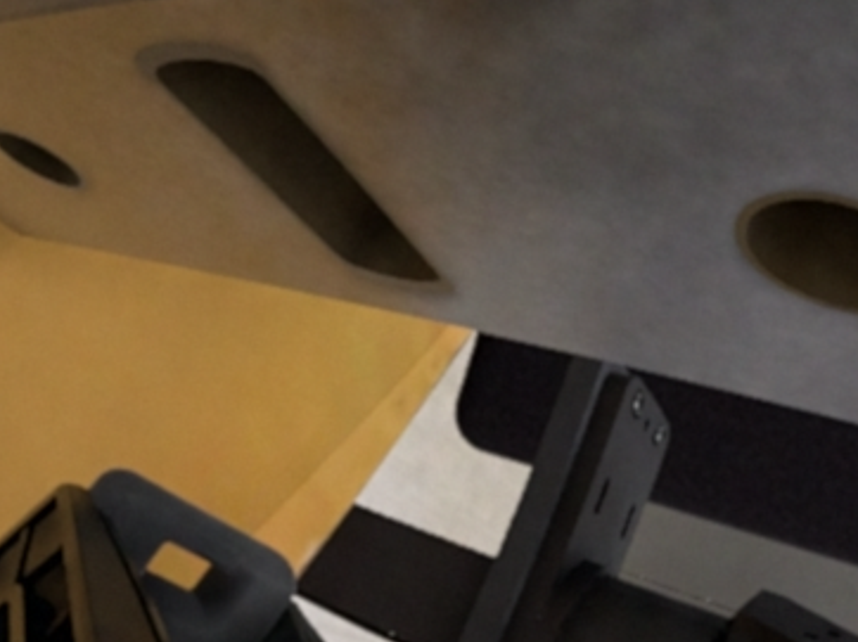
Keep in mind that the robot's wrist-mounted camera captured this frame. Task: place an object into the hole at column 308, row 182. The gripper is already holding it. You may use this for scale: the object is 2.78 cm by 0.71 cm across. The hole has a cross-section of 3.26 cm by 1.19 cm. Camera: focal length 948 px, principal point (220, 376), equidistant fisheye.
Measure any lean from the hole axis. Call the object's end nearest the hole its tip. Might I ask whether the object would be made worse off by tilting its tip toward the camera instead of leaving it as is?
Yes
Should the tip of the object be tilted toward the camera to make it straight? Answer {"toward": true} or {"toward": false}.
{"toward": false}
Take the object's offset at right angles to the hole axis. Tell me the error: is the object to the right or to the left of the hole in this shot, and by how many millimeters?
To the right, 5.9 millimeters
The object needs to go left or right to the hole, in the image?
Left
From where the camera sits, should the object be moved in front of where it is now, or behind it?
in front
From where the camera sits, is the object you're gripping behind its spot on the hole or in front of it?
Behind
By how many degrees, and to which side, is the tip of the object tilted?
10° to the right
